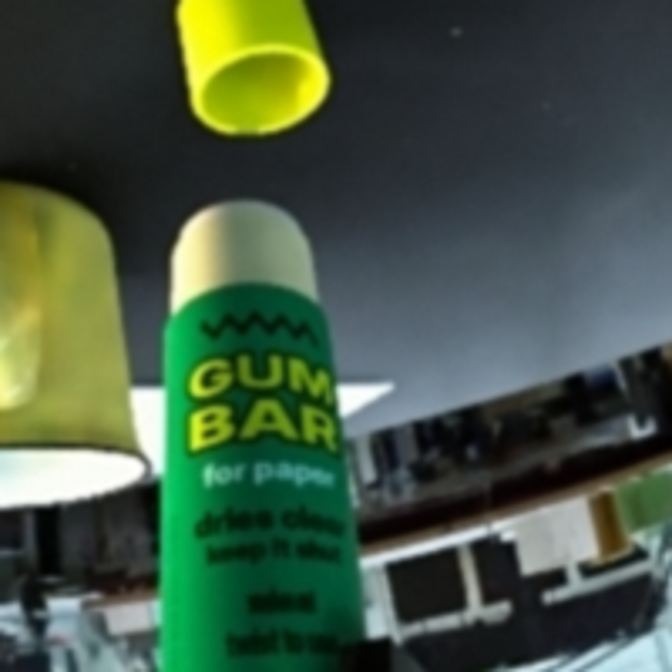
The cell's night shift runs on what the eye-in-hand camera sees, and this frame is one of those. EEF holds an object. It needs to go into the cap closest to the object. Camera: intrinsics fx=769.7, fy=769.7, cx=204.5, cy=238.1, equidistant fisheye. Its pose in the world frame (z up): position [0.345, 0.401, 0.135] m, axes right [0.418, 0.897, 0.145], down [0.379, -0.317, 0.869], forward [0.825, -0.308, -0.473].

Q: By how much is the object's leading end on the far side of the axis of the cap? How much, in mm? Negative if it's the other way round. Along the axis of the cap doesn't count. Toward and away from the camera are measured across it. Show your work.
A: Leading end at (241, 243), cap at (261, 92)
Gap along the axis ≈ 35.2 mm
Pushed straight in, it lands at (214, 107)
Its miss has a component of 4.1 px further from the camera
Scale that way ≈ 2.72 px/mm
Offset = 4.1 / 2.72 = 1.5 mm
So: +1.5
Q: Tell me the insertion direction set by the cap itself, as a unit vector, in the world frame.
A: [0.00, 0.00, -1.00]
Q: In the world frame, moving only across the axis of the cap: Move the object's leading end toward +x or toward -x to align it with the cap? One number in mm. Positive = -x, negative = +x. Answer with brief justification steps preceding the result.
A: Move to the right ≈ 10.9 mm, along [0.26, 0.96, 0.00]
Move further from the camera ≈ -1.5 mm, along [0.96, -0.26, 0.00]
x: 10.9 × 0.26 + -1.5 × 0.96 = 1.4 mm
So: -1.4
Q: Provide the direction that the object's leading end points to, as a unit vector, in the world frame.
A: [0.31, 0.00, -0.95]
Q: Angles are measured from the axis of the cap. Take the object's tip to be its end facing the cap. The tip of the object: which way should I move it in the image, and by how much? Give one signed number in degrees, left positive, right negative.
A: 4°
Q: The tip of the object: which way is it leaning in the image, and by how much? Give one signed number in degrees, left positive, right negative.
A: -4°
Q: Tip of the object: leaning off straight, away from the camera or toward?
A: Away
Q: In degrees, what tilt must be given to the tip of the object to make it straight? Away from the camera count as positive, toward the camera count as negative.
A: -17°
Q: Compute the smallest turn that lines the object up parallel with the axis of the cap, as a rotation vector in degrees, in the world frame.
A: [0, 18, 0]
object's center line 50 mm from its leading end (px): (254, 465)
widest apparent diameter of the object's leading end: 122 px
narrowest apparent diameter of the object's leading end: 85 px
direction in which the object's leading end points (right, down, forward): [-0.01, -0.71, 0.70]
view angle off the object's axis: 46 degrees
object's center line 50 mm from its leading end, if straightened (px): (286, 488)
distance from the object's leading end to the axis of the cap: 11.0 mm
